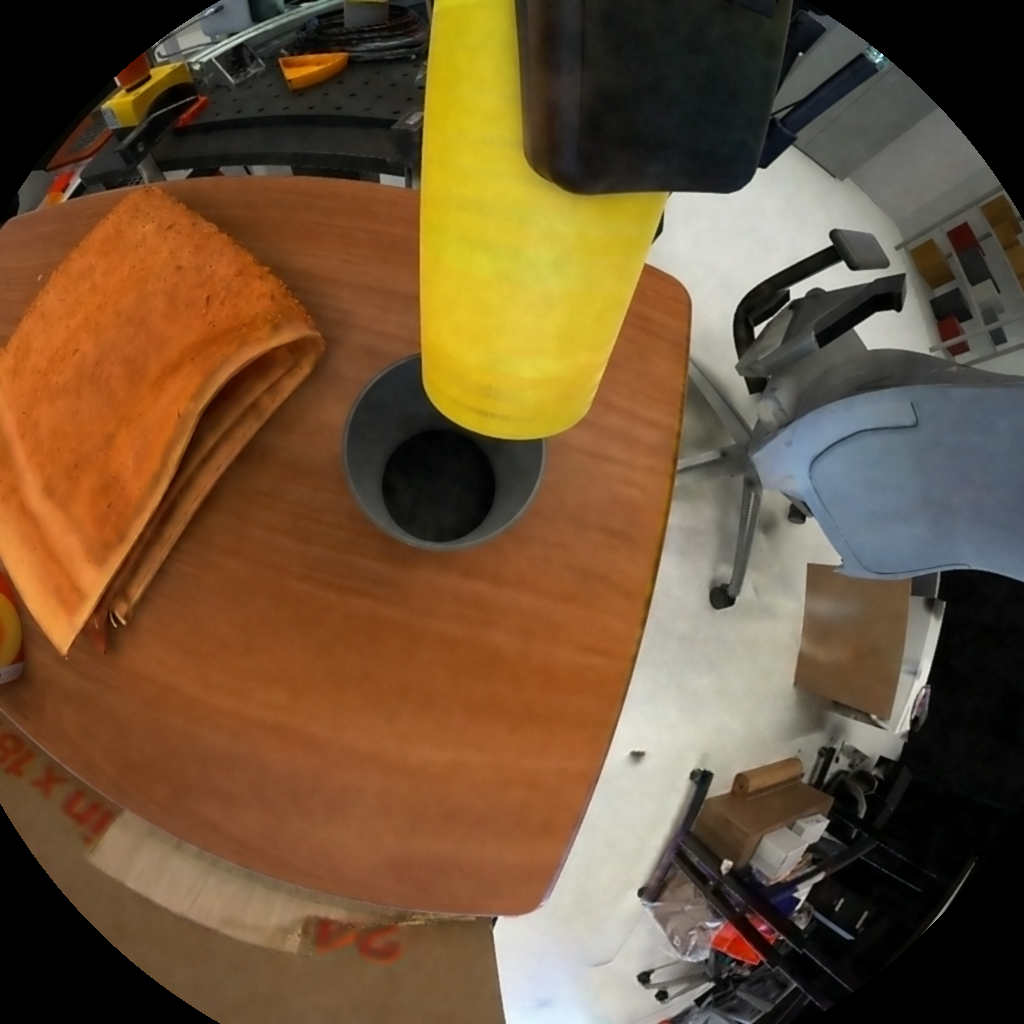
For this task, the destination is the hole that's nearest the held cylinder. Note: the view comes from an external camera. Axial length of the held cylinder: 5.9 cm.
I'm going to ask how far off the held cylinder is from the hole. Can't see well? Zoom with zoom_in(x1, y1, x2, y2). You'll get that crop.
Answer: zoom_in(180, 120, 740, 680)
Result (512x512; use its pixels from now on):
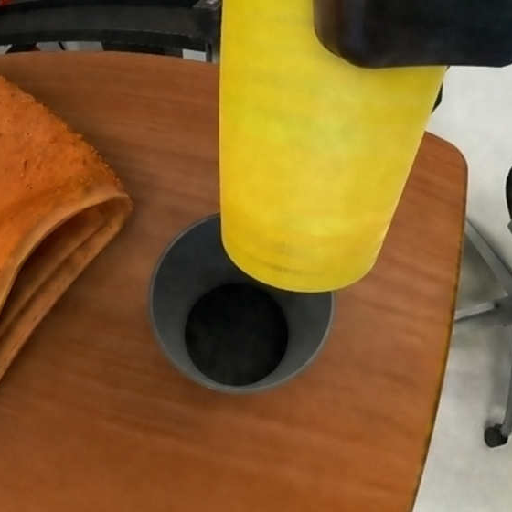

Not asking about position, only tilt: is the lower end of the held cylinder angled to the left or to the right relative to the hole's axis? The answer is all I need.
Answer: Right

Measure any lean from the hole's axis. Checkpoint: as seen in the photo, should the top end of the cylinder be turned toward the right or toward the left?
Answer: right

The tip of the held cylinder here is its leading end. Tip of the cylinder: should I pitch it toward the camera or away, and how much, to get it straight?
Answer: Away, 24°

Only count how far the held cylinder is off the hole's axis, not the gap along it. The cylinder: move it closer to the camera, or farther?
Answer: Closer

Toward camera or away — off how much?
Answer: 11 mm away from the camera.

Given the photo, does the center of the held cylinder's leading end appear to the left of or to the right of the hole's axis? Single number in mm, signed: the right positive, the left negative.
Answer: 7

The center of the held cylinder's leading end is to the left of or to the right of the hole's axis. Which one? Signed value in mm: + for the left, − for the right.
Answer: -7
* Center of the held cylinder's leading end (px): (301, 233)
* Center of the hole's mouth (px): (242, 296)
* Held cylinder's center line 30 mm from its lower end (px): (328, 81)
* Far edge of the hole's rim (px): (271, 218)
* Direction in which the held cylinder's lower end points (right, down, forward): [-0.13, 0.50, 0.86]

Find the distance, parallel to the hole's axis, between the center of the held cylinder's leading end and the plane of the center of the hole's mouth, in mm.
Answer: Can't tell exactly when looking along the axis: probably 14 to 25 mm. A look from the side would help.
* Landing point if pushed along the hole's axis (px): (285, 264)
